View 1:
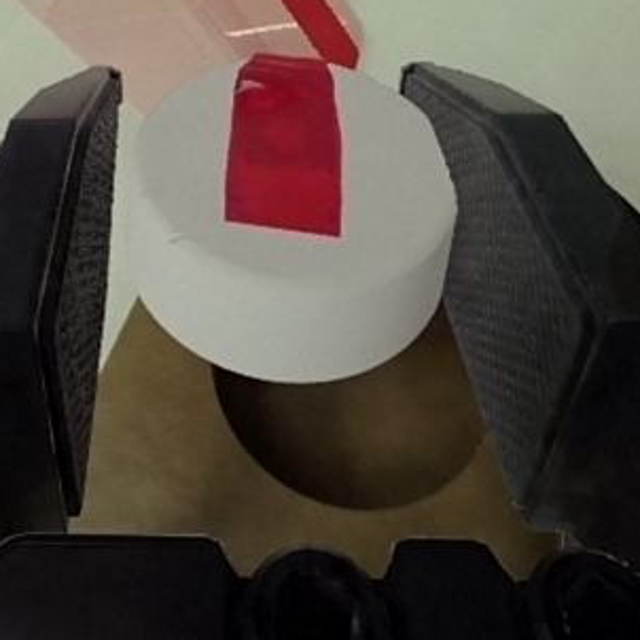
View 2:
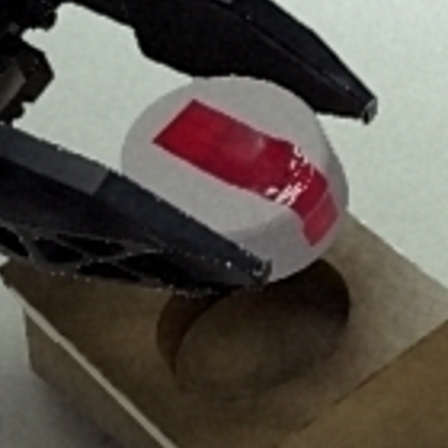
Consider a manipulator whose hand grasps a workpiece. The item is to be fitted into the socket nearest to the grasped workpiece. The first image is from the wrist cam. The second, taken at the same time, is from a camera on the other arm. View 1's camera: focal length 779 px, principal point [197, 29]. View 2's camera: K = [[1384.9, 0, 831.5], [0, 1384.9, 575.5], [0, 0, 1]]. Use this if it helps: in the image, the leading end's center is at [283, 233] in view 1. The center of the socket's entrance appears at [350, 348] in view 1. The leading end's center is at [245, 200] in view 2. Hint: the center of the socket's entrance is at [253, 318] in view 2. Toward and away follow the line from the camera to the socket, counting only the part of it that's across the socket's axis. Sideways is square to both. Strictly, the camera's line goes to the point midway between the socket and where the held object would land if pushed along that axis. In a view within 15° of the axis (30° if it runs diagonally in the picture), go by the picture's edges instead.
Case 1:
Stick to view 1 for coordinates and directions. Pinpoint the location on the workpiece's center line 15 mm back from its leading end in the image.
[293, 148]
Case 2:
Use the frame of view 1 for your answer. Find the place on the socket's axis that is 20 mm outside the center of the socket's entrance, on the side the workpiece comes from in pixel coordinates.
[358, 288]
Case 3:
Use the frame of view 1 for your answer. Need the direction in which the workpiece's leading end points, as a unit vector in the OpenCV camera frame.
[-0.01, 0.81, 0.58]
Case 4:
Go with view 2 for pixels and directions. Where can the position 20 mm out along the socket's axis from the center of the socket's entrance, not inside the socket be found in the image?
[214, 252]
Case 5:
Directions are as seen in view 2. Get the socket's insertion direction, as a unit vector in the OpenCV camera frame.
[0.03, 0.51, 0.86]
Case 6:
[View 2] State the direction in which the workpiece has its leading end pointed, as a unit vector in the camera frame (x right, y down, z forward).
[-0.11, 0.36, 0.92]
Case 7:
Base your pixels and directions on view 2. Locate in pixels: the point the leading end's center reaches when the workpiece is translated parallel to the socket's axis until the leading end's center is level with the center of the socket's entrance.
[293, 293]
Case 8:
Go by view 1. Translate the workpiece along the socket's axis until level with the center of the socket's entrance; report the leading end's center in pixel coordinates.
[285, 321]
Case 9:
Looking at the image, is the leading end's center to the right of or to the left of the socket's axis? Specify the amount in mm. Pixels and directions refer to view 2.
right, 10.0 mm
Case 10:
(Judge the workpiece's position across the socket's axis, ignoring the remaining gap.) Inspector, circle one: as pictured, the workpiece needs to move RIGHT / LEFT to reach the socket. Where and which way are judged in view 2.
Left
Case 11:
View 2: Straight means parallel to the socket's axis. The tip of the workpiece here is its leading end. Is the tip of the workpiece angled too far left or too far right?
Too far left
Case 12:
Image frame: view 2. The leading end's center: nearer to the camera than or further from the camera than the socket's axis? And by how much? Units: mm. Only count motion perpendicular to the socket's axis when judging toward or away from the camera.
further, 2.1 mm
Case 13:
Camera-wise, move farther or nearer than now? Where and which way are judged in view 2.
Nearer
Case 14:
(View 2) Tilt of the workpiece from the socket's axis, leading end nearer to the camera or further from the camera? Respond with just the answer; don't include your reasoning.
further
